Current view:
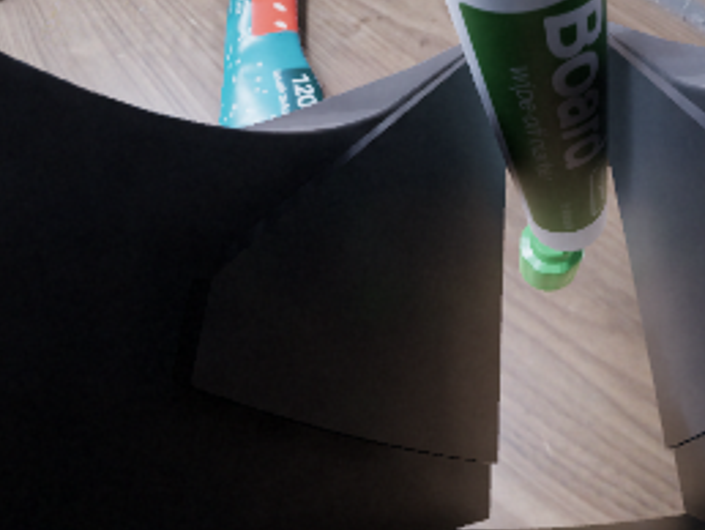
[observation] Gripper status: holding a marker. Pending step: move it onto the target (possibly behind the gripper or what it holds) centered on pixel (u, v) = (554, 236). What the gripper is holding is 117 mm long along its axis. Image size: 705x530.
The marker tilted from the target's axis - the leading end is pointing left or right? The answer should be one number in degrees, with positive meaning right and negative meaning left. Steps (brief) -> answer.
Leading end at [567, 214]
50 mm back along its center line: [547, 99]
If it were straight, that would be at [593, 101]
The difference has a component of 46.1 px left
At about 6.97 px/mm, that's 46.1 / 6.97 = 6.6 mm
Its top leans asin(6.6 / 50) = 8° that way, so its leading end points right
Answer: 8
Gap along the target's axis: 20.5 mm
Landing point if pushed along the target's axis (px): [561, 241]
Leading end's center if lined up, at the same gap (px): [559, 209]
